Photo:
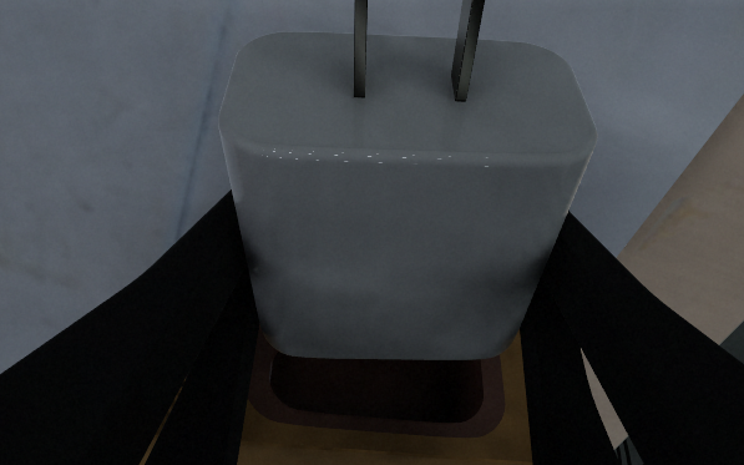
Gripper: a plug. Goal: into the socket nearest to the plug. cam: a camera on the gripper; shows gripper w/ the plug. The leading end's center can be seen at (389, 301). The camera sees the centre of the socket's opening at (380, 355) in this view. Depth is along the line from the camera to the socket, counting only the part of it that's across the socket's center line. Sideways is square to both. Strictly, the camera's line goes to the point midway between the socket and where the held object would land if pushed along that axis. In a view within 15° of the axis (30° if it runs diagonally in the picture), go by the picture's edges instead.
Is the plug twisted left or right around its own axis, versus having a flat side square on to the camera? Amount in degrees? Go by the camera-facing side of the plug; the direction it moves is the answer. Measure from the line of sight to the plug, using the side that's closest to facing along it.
Right, 5°
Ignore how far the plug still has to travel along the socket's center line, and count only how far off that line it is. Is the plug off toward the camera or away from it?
toward
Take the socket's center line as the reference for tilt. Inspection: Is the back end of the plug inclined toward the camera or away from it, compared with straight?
The back end is inclined 2° away from the camera.
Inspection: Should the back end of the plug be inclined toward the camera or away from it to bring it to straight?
The back end should be inclined 2° toward the camera.
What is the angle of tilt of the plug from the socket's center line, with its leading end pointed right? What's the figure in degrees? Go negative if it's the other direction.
10
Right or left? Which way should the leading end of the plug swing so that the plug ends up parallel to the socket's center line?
Left
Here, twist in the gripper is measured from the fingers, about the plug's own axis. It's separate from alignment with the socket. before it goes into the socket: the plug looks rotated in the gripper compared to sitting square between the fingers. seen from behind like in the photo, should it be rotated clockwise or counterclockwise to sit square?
clockwise
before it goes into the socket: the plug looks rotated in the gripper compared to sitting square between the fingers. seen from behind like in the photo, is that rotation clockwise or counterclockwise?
counterclockwise
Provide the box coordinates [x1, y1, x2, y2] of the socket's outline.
[264, 288, 486, 426]
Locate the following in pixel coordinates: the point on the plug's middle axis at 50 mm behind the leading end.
(410, 76)
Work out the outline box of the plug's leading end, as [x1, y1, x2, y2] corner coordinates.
[265, 247, 512, 364]
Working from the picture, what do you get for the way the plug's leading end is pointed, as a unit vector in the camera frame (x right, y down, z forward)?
[-0.06, 0.65, 0.76]
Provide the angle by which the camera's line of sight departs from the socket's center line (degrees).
27°
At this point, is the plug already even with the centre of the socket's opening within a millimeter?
No
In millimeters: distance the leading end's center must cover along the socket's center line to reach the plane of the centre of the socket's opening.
27.3 mm
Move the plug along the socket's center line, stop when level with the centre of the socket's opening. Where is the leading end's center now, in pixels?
(365, 360)
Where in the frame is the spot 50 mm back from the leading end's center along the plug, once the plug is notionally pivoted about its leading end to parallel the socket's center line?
(470, 102)
